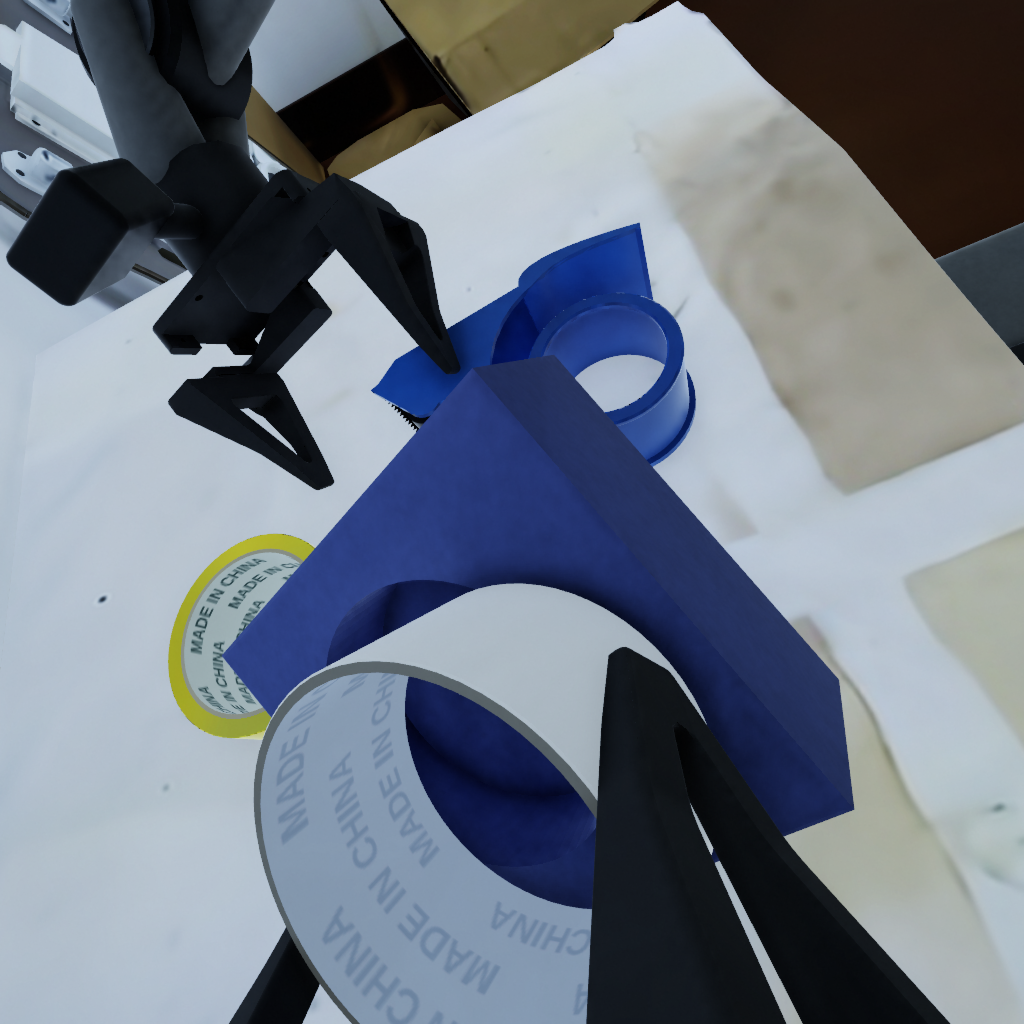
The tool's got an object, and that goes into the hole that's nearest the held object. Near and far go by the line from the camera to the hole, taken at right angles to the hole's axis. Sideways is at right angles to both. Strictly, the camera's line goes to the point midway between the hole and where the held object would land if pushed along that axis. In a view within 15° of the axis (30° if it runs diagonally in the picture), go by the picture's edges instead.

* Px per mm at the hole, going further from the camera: 2.8
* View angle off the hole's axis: 47°
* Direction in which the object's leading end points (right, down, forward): [0.46, -0.16, 0.87]

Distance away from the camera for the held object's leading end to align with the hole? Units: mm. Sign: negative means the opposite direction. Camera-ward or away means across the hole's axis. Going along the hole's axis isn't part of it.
16.9

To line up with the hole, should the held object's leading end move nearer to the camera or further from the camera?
Further

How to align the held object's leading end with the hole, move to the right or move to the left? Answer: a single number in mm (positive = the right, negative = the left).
-19.5

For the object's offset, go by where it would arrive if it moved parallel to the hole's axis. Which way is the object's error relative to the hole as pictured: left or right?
Right
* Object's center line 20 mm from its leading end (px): x=496, y=804
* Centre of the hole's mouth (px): x=455, y=730
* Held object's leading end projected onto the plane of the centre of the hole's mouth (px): x=547, y=738

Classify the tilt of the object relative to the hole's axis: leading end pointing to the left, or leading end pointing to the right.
Right

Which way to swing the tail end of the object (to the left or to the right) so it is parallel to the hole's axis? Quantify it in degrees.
6° right
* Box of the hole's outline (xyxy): [326, 581, 612, 865]
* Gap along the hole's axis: 5.7 mm

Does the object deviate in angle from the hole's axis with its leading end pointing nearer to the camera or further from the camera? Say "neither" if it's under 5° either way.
neither
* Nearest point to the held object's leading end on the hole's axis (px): x=443, y=743
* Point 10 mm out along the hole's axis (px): x=434, y=754
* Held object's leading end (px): x=538, y=753
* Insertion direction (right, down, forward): [0.40, -0.28, 0.87]
